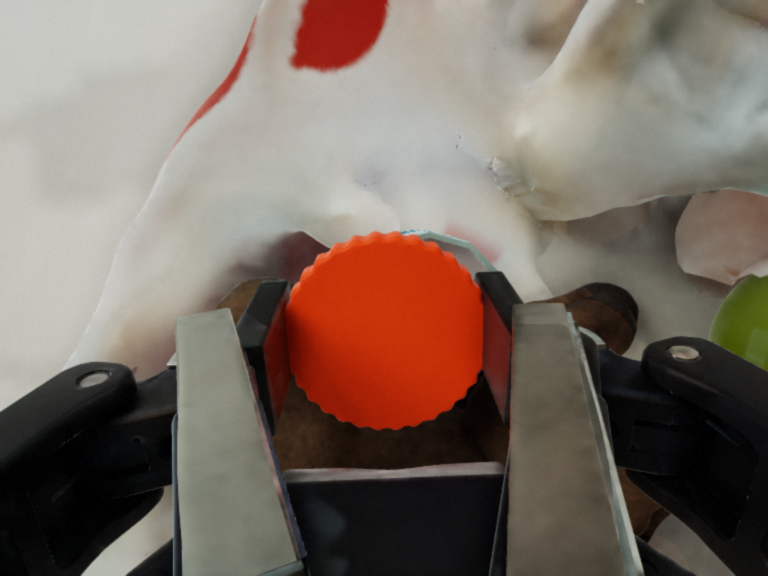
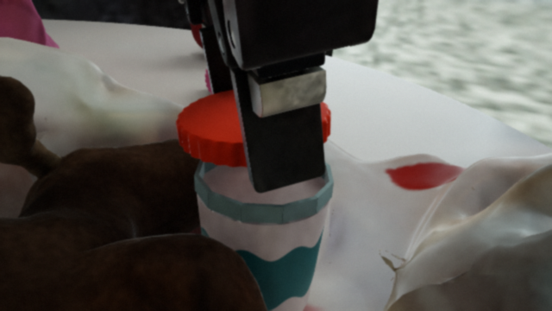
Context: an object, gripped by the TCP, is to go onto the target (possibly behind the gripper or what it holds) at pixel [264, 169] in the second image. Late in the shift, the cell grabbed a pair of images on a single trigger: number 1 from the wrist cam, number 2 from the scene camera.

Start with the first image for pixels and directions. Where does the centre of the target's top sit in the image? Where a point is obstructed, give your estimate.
(427, 316)
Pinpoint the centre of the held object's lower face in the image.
(385, 328)
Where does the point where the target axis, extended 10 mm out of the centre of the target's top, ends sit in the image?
(431, 325)
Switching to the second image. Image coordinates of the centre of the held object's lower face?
(255, 132)
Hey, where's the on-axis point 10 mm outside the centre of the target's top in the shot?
(266, 142)
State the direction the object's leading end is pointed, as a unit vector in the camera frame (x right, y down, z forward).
[0.04, 0.89, 0.46]
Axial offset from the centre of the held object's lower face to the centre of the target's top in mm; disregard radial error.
8.7 mm
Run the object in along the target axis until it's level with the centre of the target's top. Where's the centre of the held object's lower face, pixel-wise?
(254, 154)
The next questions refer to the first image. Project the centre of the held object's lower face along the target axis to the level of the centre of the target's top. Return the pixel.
(385, 319)
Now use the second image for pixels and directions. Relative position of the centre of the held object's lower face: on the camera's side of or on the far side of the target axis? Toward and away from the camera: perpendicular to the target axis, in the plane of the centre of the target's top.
far side
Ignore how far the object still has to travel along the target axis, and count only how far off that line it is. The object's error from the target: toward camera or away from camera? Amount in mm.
Away from camera, 11.1 mm.
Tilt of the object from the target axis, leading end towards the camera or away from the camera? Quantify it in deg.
away, 2°
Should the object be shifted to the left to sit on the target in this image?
No
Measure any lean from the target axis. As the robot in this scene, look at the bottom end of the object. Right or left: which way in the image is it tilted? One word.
right
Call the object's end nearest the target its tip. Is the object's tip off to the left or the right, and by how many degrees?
The right, 6°
